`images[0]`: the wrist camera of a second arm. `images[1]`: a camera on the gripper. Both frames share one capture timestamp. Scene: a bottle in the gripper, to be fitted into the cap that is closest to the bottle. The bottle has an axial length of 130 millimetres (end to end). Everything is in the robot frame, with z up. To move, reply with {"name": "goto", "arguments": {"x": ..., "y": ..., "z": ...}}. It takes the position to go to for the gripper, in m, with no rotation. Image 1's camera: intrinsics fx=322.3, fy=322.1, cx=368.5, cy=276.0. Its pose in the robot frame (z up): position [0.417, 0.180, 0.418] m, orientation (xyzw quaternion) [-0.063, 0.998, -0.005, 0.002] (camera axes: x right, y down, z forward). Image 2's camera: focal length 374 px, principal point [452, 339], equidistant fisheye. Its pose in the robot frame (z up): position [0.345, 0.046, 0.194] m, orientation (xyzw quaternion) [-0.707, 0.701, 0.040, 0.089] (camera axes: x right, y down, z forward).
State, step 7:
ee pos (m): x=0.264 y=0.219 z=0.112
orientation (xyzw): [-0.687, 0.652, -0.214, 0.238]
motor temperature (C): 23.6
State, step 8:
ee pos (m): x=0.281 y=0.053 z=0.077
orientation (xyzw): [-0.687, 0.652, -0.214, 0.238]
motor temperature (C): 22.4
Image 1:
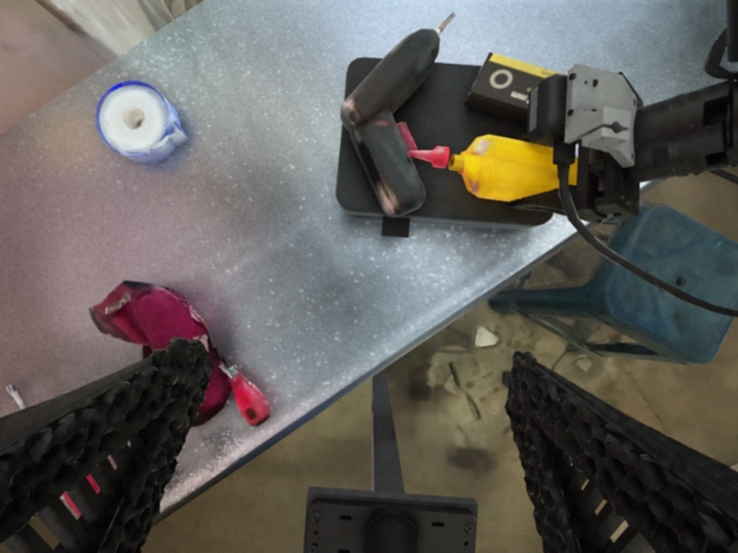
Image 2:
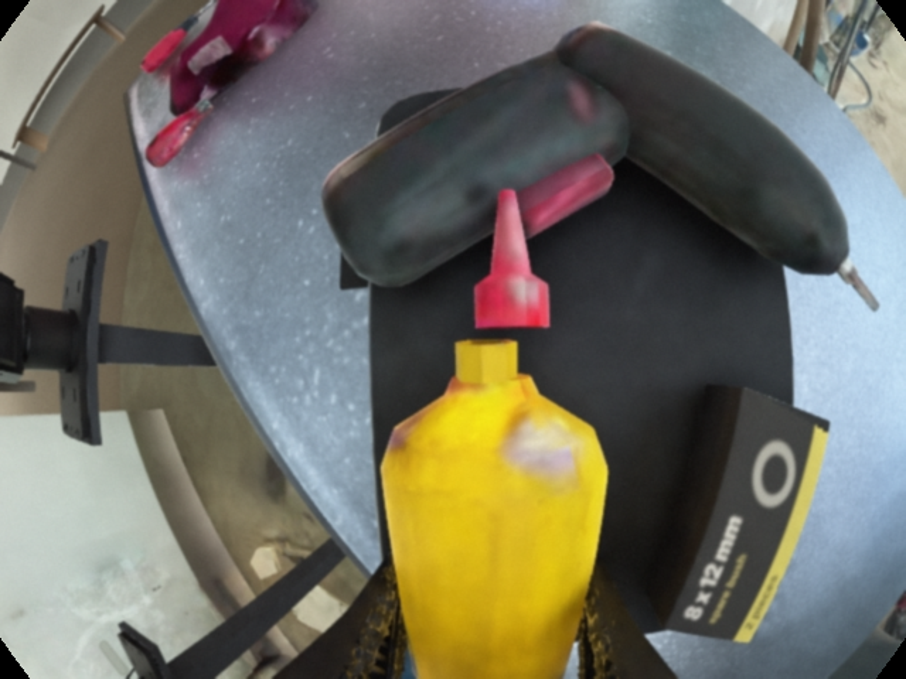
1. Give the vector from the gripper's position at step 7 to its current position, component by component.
x=0.017 y=-0.166 z=-0.035
